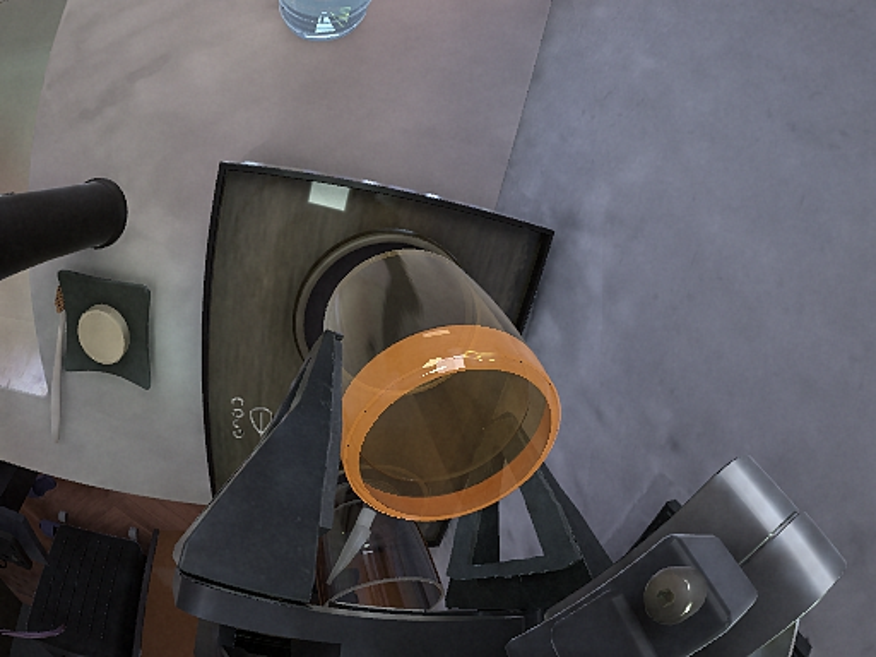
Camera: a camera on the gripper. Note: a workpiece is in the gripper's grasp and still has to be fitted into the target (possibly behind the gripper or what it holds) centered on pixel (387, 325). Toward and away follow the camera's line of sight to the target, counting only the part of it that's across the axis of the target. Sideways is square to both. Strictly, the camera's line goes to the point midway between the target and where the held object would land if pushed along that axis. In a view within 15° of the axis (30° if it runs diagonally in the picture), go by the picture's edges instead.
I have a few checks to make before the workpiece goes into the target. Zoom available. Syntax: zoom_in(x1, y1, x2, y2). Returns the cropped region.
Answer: zoom_in(220, 160, 590, 530)
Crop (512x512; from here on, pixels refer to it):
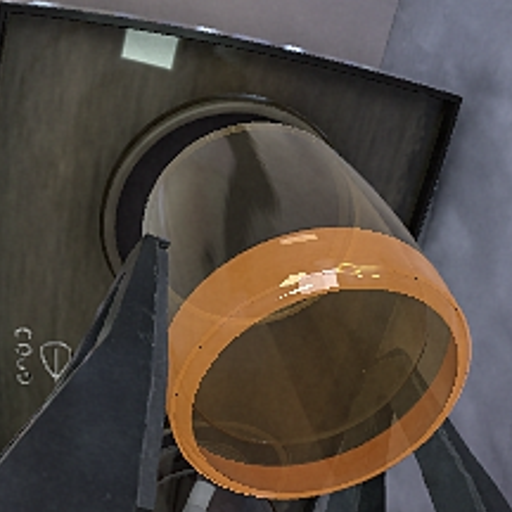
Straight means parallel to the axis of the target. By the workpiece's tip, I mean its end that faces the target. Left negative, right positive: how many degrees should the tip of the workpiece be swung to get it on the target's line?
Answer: -3.1°
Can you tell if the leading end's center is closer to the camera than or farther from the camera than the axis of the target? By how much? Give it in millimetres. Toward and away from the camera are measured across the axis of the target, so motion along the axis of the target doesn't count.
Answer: closer, 4.4 mm
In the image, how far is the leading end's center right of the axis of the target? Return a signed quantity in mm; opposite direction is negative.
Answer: 6.6
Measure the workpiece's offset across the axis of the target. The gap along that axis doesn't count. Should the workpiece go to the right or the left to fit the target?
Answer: It should go to the left.
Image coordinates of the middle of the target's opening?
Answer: x=231, y=228
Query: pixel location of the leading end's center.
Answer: x=255, y=231
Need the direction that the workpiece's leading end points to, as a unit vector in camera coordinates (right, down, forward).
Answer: [-0.26, -0.43, 0.86]
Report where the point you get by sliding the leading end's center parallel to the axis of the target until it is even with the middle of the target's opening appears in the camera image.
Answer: x=242, y=209
